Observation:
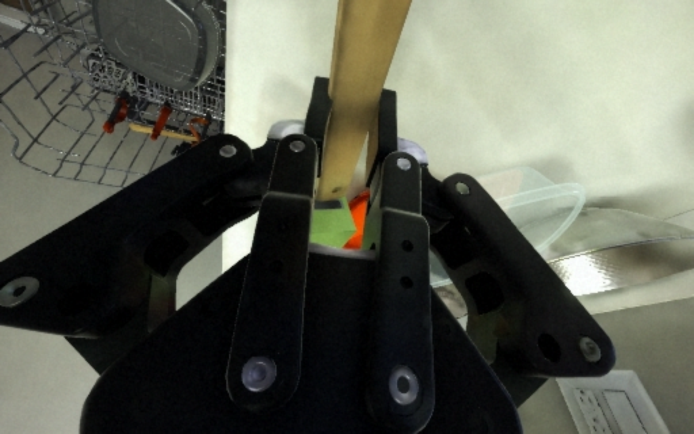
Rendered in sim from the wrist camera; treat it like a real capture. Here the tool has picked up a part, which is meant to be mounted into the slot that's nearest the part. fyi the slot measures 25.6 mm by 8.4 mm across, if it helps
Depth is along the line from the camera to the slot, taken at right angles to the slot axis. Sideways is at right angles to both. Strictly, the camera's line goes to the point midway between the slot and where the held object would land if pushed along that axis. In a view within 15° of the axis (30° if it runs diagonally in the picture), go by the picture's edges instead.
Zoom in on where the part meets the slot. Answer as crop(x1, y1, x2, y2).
crop(270, 90, 410, 230)
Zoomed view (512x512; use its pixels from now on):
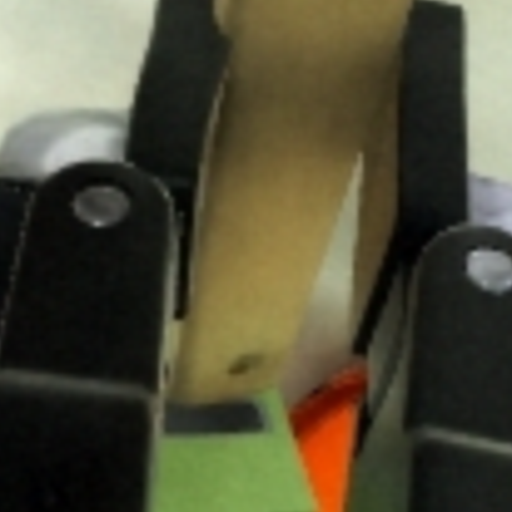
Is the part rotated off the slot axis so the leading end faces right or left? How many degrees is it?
7° right
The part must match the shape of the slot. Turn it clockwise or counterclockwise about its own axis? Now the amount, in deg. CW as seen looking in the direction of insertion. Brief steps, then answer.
Across its leading end, its midline runs from (172, 396) to (269, 380)
Matched to the slot, that would run from (172, 396) to (269, 381)
So it's rolled about 0°
Answer: 0°
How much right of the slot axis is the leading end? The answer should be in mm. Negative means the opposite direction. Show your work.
Leading end at (221, 388), slot at (207, 417)
Gap along the axis ≈ 9.7 mm
Pushed straight in, it lands at (206, 414)
Its miss has a component of 2.6 px left
Scale that way ≈ 4.61 px/mm
Offset = 2.6 / 4.61 = 0.6 mm
Answer: -0.6
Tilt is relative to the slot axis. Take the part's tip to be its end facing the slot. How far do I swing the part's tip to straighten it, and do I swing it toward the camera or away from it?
19°, toward the camera
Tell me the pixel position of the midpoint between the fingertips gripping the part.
(302, 55)
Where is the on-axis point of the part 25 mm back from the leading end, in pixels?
(234, 334)
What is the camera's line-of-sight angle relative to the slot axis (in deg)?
40
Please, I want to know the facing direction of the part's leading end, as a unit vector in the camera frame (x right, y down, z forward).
[-0.16, 0.32, 0.93]
